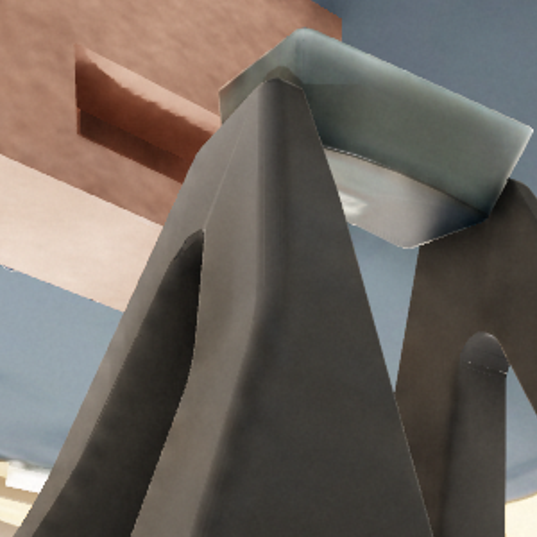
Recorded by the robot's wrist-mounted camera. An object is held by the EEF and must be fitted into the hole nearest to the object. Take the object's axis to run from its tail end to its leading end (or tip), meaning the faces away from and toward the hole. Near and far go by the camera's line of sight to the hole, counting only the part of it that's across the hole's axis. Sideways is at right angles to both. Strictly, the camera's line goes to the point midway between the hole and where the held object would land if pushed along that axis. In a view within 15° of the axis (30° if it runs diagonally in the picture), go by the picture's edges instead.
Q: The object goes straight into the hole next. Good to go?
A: Not yet. Tilt the object's tail end 13° to the far side, pivoting on its leading end. Move the object 14.1 mm toward the top of the picture and 8.7 mm to the far side. Then push it straight in.
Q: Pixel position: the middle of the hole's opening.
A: (172, 134)
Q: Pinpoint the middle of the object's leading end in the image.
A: (321, 178)
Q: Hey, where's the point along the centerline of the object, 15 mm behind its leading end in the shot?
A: (404, 128)
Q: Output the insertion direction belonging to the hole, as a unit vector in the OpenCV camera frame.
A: [-0.65, 0.51, 0.56]
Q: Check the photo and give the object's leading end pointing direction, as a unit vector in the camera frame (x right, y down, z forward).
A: [-0.53, 0.42, 0.73]
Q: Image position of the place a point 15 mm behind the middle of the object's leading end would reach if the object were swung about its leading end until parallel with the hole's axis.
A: (421, 111)
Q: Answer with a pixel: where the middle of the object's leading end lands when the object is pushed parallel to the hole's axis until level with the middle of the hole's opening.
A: (198, 261)
